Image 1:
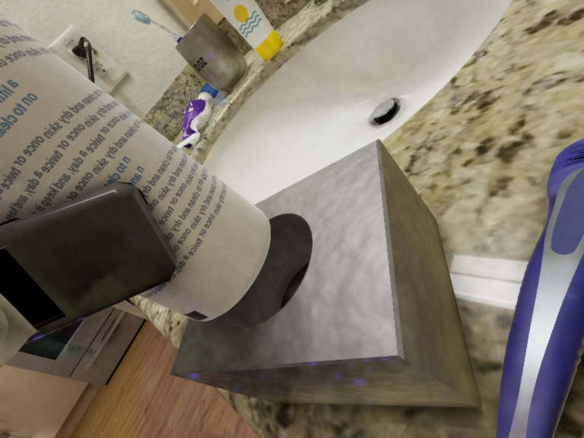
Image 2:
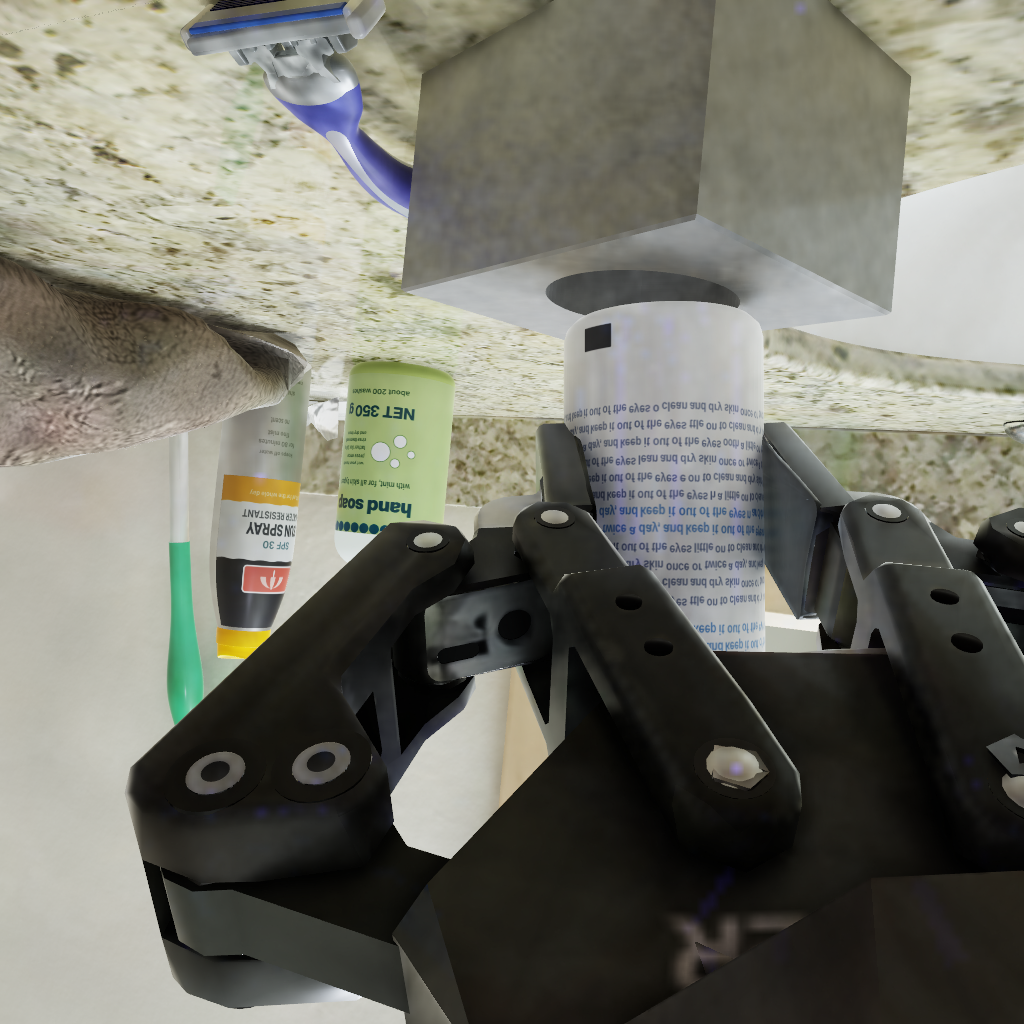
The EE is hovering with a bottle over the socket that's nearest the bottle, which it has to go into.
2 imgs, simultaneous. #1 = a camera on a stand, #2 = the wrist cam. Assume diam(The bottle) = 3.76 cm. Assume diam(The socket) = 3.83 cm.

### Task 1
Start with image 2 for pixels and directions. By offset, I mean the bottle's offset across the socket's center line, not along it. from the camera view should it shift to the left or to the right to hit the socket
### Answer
to the left
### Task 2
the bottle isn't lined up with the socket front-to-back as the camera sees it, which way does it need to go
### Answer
back, away from the camera
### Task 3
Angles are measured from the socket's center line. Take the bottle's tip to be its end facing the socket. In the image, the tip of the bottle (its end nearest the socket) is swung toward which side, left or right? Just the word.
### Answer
left
